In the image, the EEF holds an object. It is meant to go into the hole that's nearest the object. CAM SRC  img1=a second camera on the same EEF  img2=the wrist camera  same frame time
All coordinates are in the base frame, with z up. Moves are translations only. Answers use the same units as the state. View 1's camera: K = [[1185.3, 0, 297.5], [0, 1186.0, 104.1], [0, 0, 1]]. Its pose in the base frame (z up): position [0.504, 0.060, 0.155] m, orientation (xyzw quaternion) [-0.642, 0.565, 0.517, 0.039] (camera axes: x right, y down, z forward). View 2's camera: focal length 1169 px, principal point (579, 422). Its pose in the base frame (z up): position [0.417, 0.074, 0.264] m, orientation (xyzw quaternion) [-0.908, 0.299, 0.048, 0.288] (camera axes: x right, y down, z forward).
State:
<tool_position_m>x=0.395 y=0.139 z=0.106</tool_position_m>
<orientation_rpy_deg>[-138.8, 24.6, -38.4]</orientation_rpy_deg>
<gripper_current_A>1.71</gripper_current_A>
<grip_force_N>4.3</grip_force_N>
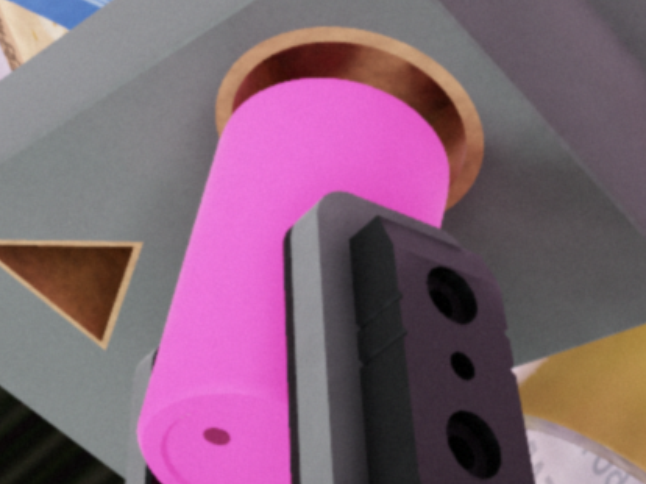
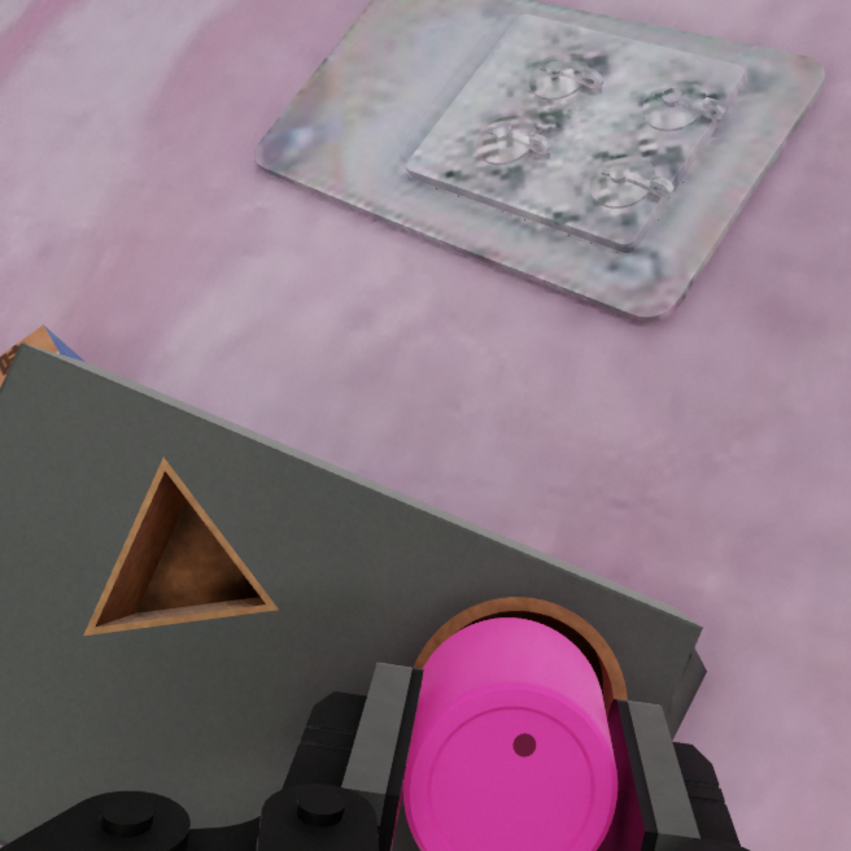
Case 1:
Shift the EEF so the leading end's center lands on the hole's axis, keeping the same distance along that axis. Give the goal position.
x=0.396 y=0.138 z=0.105

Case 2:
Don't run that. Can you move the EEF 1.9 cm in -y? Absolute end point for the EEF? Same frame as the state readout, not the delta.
x=0.395 y=0.120 z=0.106
